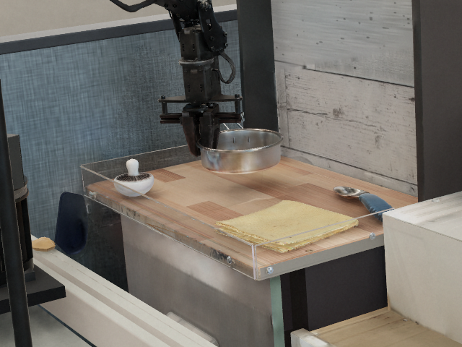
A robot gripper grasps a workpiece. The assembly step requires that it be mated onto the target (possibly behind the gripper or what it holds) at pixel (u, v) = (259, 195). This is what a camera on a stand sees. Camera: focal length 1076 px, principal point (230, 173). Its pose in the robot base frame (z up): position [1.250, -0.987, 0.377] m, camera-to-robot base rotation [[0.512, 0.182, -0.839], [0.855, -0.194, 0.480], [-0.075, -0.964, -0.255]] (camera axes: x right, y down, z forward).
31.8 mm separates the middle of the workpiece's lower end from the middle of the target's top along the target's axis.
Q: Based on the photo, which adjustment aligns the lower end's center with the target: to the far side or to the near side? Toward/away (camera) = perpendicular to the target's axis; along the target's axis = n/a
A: near side
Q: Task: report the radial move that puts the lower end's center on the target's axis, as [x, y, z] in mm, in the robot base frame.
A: [28.3, 4.1, 0.0]
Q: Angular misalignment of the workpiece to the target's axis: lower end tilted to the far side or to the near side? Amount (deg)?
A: 1° to the far side
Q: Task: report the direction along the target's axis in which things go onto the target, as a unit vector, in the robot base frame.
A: [0.00, 0.00, -1.00]
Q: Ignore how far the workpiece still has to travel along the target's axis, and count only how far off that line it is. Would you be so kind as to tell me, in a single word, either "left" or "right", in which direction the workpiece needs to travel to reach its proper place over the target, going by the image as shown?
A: right
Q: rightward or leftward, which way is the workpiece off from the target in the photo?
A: leftward
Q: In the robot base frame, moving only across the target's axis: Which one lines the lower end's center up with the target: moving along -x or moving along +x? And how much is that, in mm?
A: 28.3 mm +x
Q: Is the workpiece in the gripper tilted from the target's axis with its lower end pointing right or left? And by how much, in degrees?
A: 1° left
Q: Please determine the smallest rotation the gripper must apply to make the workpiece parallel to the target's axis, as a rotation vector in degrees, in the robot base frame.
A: [0, -1, 0]
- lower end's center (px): (241, 164)
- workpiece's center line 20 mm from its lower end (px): (240, 146)
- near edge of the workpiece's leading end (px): (241, 174)
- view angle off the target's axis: 74°
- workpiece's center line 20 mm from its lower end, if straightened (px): (239, 146)
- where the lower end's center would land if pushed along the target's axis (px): (243, 191)
